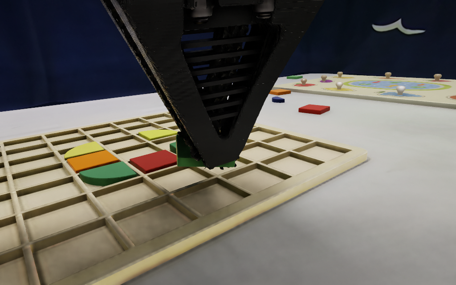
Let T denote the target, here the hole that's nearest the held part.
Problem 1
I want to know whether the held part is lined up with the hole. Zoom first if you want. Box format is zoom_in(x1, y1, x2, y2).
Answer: zoom_in(130, 100, 280, 250)
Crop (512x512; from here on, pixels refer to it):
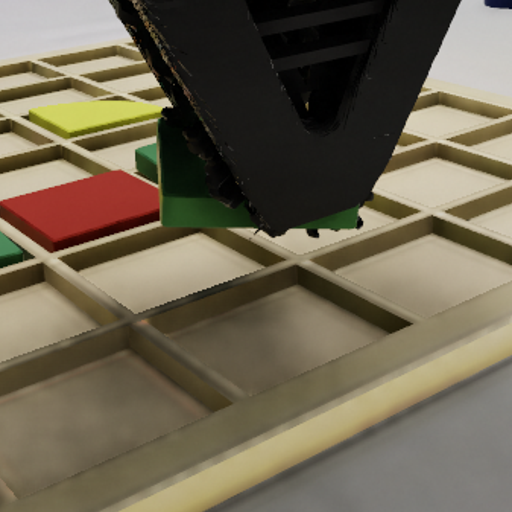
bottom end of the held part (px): [250, 185]
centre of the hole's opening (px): [276, 322]
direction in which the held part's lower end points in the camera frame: [-0.11, 0.91, 0.39]
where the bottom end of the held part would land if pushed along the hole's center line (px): [258, 301]
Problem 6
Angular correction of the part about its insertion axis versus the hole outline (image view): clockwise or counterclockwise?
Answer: counterclockwise
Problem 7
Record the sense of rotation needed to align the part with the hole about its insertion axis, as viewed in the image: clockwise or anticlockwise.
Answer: anticlockwise
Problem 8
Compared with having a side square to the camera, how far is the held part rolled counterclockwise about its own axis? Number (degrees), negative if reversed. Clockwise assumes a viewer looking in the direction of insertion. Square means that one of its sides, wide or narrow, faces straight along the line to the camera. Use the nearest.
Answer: +8
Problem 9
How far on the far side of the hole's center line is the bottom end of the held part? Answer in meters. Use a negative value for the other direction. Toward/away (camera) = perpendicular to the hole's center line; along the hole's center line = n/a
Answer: +0.0068
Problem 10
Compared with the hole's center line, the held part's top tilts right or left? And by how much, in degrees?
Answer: 8 deg right
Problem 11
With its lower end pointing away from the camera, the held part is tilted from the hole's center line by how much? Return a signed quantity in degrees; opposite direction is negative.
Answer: +6
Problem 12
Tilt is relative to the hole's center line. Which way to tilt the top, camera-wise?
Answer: Away from the camera.
